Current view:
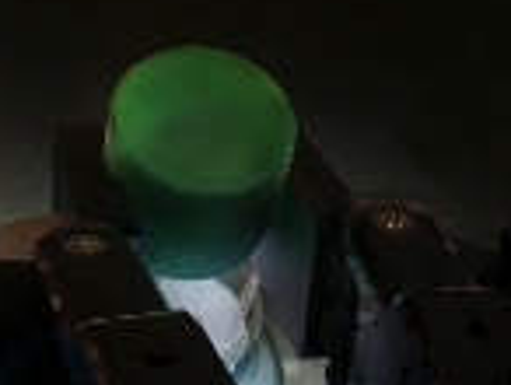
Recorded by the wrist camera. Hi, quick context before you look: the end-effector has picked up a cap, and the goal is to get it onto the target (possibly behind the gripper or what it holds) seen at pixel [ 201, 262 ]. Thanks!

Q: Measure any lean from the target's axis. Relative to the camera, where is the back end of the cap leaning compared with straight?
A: Away from the camera

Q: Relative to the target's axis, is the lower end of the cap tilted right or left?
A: Left

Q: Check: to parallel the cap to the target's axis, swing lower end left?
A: No
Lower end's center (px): (183, 207)
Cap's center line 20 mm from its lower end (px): (202, 127)
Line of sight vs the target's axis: 24°
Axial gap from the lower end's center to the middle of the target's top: 19.3 mm
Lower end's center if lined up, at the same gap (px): (212, 210)
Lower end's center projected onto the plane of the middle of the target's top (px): (175, 259)
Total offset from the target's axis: 4.3 mm
